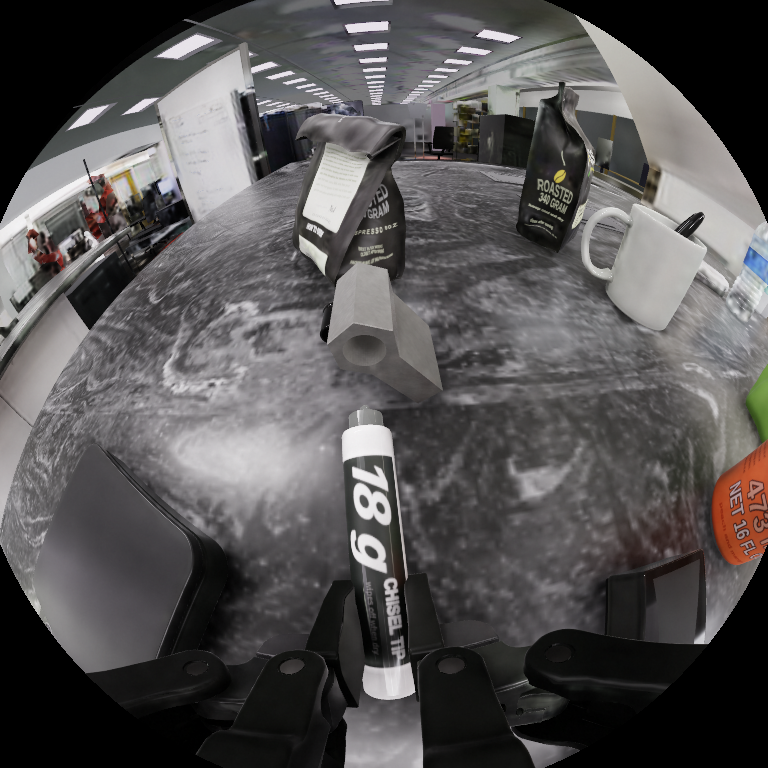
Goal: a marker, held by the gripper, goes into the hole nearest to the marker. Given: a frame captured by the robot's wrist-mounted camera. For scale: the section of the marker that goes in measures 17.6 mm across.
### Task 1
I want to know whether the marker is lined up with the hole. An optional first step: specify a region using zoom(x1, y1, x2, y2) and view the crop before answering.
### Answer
zoom(180, 280, 510, 610)
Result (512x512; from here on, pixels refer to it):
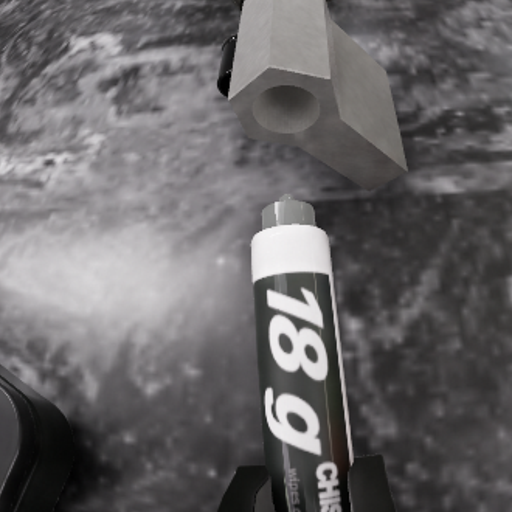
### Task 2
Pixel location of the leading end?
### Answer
(286, 194)
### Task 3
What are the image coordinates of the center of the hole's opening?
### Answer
(286, 110)
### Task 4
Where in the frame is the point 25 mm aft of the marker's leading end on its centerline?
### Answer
(294, 297)
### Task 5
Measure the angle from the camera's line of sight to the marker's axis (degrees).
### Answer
63.5°
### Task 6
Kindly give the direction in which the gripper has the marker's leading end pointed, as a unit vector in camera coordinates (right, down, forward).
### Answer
[-0.10, -0.86, 0.51]
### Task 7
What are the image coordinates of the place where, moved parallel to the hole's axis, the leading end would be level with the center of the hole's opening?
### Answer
(287, 115)
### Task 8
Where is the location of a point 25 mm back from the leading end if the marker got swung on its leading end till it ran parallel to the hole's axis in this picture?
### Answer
(286, 292)
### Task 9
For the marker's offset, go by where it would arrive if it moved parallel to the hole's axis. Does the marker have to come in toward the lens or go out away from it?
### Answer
in
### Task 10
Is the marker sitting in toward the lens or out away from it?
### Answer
out
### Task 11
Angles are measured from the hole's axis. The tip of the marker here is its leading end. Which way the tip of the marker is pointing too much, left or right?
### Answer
It points too much to the left.
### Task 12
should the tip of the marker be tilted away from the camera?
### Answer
yes
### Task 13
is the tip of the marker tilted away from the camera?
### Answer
no
